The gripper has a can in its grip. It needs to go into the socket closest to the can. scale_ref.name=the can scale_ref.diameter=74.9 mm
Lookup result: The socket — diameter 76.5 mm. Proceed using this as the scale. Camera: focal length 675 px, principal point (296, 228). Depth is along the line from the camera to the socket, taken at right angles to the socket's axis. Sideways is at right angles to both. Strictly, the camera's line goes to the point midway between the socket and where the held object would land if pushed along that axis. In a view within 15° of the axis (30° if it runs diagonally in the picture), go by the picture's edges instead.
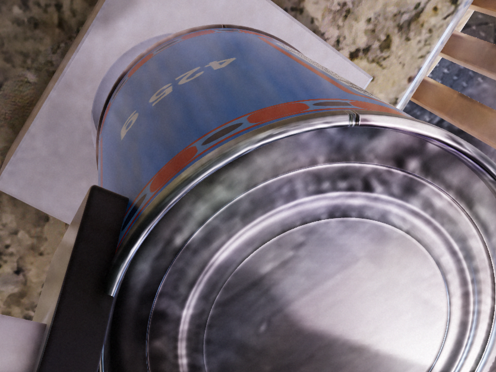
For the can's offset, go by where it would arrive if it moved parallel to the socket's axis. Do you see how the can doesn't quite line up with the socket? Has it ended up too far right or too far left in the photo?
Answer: It's ended up too far right.
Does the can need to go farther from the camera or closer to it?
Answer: Farther from the camera, by 11 mm.
